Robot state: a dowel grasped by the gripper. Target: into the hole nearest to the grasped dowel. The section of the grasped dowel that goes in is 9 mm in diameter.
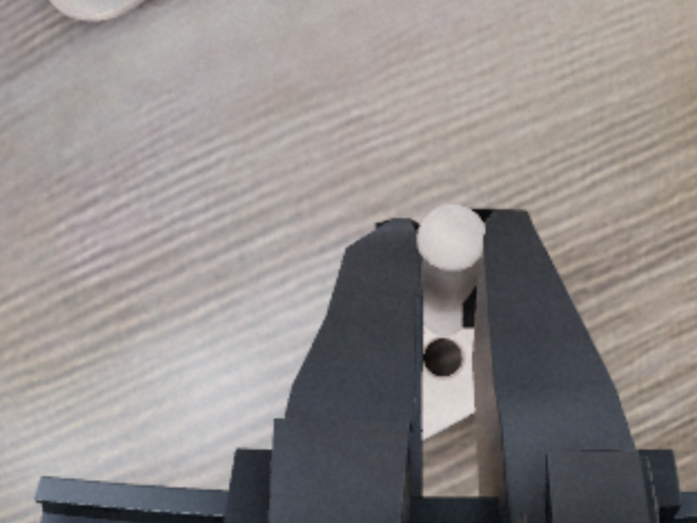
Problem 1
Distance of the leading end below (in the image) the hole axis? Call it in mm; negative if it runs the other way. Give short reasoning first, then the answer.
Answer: Leading end at [445, 313], hole at [443, 357]
Gap along the axis ≈ 36.3 mm
Pushed straight in, it lands at [443, 320]
Its miss has a component of 37.5 px toward the top of the picture
Scale that way ≈ 4.34 px/mm
Offset = 37.5 / 4.34 = 8.6 mm
Answer: -8.6
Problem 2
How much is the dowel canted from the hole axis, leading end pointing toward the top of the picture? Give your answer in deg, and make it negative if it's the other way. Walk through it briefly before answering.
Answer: Leading end at [445, 313]
30 mm back along its center line: [447, 271]
If it were straight, that would be at [447, 303]
The difference has a component of 32.0 px toward the top of the picture
At about 6.69 px/mm, that's 32.0 / 6.69 = 4.8 mm
Its rear end leans asin(4.8 / 30) = 9° that way, so its leading end points toward the bottom of the picture
Answer: -9
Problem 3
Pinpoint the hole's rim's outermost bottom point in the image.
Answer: [443, 379]
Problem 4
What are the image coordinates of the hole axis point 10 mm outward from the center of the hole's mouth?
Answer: [443, 358]
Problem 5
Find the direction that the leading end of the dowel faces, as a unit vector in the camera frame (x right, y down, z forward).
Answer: [0.05, 0.27, 0.96]
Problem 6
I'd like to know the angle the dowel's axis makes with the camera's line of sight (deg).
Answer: 12
